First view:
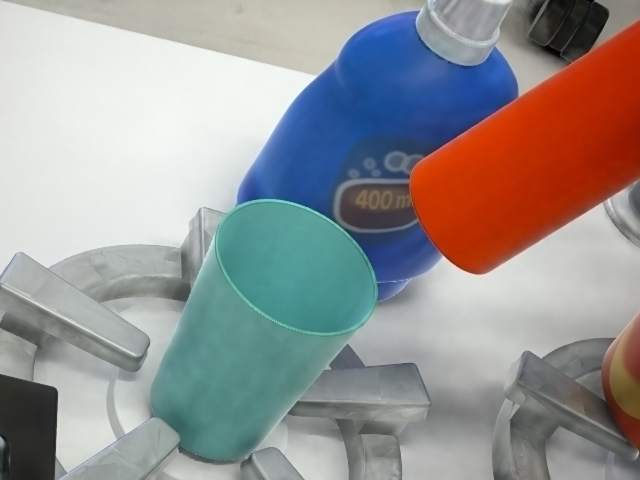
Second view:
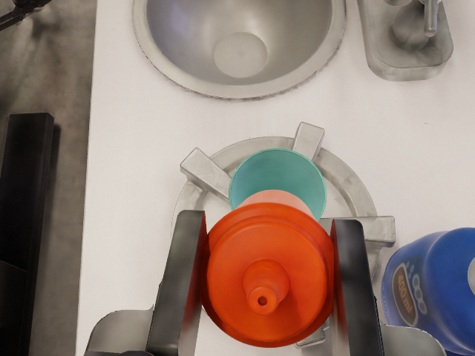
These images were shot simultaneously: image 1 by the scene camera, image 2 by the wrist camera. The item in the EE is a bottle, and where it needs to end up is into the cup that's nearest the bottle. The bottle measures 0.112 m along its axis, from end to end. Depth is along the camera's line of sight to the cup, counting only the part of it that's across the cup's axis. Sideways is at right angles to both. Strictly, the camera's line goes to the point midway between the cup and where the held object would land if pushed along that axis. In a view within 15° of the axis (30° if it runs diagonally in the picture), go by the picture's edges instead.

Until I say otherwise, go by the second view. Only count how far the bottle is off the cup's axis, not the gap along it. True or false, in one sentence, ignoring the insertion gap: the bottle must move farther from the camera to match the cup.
True, it must move farther from the camera.
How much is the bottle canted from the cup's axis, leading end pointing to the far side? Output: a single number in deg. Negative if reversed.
22
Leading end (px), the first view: (451, 218)
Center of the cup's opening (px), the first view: (297, 265)
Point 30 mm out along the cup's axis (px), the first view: (341, 193)
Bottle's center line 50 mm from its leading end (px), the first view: (597, 125)
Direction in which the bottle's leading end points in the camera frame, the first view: [-0.72, 0.47, 0.52]
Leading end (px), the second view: (273, 232)
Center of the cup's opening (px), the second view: (277, 192)
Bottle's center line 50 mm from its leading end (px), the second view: (270, 251)
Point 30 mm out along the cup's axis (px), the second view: (280, 170)
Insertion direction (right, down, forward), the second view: [0.03, 0.36, 0.93]
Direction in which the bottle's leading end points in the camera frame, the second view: [0.09, -0.01, 1.00]
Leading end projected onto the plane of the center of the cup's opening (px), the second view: (270, 251)
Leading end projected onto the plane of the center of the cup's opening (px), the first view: (396, 301)
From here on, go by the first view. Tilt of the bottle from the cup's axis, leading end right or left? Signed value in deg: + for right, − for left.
-21
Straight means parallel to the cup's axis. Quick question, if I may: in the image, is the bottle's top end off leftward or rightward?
It is off 21° rightward.
